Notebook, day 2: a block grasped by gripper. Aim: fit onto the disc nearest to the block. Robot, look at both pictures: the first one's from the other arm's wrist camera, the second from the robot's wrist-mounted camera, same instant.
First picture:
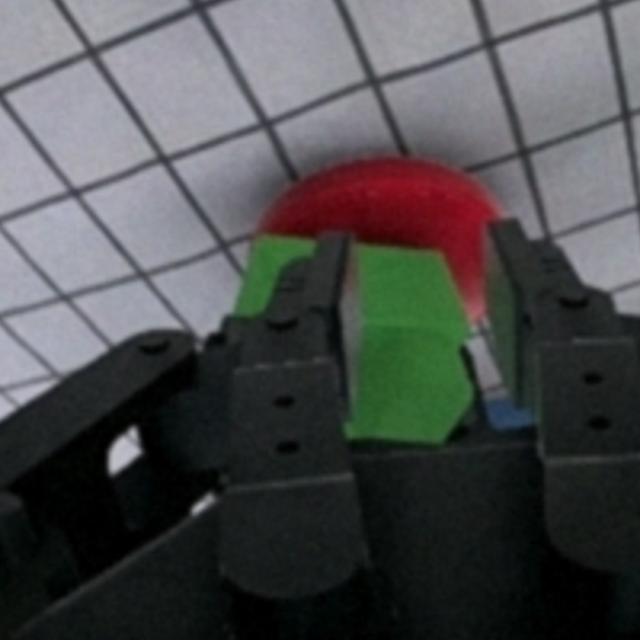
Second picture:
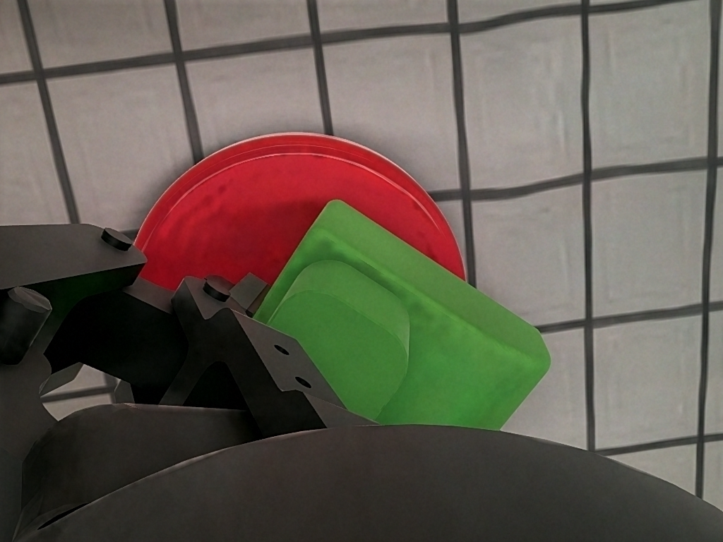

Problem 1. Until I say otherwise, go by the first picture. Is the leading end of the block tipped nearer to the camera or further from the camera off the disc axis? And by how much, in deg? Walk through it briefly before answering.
Leading end at (326, 310)
50 mm back along its center line: (355, 430)
If it were straight, that would be at (333, 435)
The difference has a component of 2.2 px nearer to the camera
At about 1.58 px/mm, that's 2.2 / 1.58 = 1.4 mm
Its back end leans asin(1.4 / 50) = 2° that way, so its leading end points further from the camera
=> Further, 2°

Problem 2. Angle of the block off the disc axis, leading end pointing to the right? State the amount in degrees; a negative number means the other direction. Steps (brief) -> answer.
Leading end at (326, 310)
50 mm back along its center line: (355, 430)
If it were straight, that would be at (333, 435)
The difference has a component of 23.0 px to the right
At about 3.27 px/mm, that's 23.0 / 3.27 = 7.0 mm
Its back end leans asin(7.0 / 50) = 8° that way, so its leading end points to the left
=> -8

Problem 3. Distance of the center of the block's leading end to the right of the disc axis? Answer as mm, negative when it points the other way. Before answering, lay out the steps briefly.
Leading end at (326, 310), disc at (382, 284)
Gap along the axis ≈ 13.9 mm
Pushed straight on, it lands at (324, 279)
Its miss has a component of 57.8 px to the left
Scale that way ≈ 2.78 px/mm
Offset = 57.8 / 2.78 = 20.8 mm
=> -20.8

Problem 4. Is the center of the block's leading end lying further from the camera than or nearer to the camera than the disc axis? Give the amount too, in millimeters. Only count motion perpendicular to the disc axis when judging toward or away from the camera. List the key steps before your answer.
The first picture: leading end at (326, 310), disc at (382, 284)
The second picture: leading end at (370, 361), disc at (298, 312)
Let g be the gap along the axis, d the offset away from the first picture's camera, and s the offset to the right in the first picture
s ≈ -20.8 mm
In the first picture it looks 6.6 mm out along the axis: 0.77 g + 0.64 d + 0.03 s = 6.6
In the second picture it looks 11.7 mm out along the axis: 0.34 g - 0.94 d - 0.09 s = 11.7
Solving: g = 13.9 mm, d = -5.4 mm
=> Nearer, 5.4 mm

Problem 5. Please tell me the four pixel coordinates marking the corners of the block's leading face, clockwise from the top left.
(257, 233), (445, 251), (381, 369), (215, 362)

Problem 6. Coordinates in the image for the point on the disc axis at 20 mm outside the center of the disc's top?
(388, 328)

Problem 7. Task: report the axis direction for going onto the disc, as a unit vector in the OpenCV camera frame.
[-0.06, -0.63, 0.78]

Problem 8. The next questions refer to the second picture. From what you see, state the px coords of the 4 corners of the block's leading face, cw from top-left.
(333, 194), (544, 332), (403, 507), (208, 387)

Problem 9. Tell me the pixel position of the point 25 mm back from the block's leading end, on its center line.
(363, 404)

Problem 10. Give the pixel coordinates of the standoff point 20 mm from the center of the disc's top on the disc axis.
(296, 338)

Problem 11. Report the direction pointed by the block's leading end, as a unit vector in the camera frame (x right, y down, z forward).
[0.08, -0.28, 0.96]

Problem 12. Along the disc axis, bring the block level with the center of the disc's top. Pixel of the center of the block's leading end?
(366, 341)

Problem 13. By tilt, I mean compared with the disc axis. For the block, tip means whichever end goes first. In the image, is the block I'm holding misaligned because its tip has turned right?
Yes
